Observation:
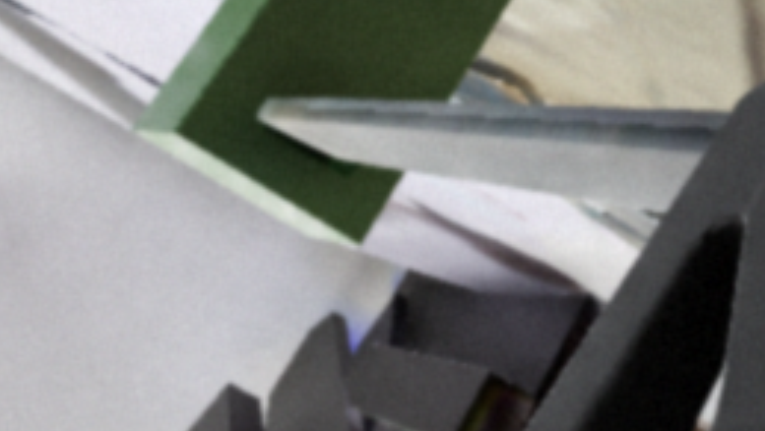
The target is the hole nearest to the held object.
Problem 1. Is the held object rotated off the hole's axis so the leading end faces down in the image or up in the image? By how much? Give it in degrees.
up, 1°
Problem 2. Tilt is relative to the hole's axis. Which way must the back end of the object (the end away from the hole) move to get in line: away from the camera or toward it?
Away from the camera
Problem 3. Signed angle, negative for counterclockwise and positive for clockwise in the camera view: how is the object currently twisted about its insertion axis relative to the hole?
-5°
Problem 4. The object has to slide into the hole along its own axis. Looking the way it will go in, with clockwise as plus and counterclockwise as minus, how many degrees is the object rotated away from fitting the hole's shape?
-5°
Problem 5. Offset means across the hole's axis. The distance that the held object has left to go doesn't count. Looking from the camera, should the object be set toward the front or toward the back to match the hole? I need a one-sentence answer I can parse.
It should be set toward the back.
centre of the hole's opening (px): (314, 139)
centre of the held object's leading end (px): (305, 129)
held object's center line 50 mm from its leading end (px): (383, 137)
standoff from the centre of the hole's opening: 6.6 mm
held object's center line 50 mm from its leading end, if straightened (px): (415, 135)
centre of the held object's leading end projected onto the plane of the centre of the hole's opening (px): (293, 128)
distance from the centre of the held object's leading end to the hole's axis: 4.6 mm
